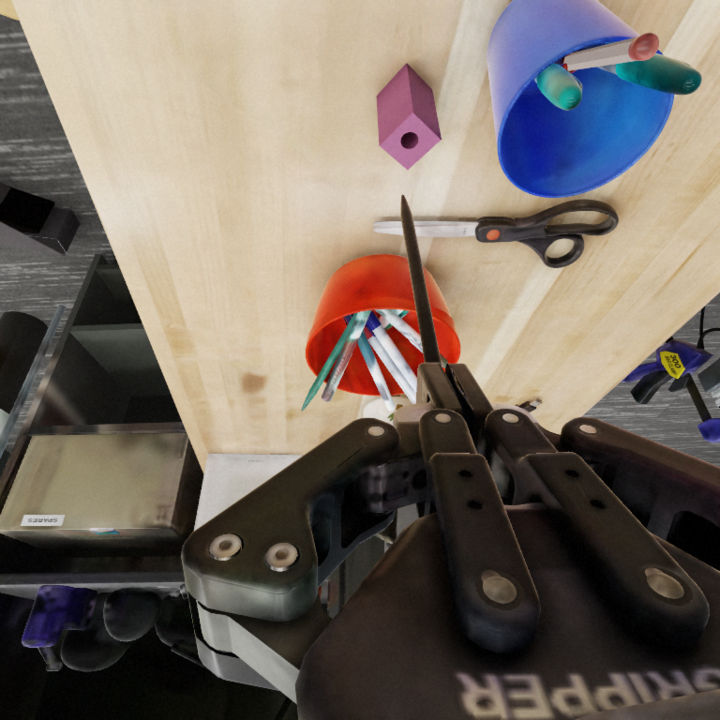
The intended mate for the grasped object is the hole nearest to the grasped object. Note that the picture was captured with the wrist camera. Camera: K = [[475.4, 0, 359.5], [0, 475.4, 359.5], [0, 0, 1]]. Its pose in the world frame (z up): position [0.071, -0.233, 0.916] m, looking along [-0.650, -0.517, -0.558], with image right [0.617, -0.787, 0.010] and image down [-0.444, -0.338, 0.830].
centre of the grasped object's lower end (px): [402, 195]
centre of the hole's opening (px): [409, 140]
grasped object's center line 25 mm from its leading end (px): [407, 221]
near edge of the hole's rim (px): [408, 132]
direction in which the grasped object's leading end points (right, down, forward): [-0.03, -0.75, 0.66]
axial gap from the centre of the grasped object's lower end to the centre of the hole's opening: 42.8 mm
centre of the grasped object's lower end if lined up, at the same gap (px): [414, 186]
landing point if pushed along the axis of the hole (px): [398, 150]
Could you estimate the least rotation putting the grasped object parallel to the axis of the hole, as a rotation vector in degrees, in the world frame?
[4, -7, 0]
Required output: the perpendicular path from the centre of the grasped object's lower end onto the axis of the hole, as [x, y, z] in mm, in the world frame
[8.6, -1.0, 0.0]
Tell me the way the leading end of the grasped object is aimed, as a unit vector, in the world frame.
[-0.12, -0.06, -0.99]
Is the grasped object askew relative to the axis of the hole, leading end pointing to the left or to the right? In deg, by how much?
3 degrees left
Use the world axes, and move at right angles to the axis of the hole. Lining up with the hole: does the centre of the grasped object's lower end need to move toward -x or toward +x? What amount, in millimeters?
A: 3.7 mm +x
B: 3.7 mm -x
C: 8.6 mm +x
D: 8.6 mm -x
C
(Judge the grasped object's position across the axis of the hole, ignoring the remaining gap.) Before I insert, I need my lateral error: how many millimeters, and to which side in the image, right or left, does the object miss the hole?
7.1 mm, left
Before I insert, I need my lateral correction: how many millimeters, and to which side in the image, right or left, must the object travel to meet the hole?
7.1 mm, right
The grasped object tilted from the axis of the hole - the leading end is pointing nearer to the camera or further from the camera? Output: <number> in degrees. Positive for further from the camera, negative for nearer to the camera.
7
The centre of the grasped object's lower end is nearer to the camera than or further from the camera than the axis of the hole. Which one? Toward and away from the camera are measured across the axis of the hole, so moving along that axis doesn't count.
further
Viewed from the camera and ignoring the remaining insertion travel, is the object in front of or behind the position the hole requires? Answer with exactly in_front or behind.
behind
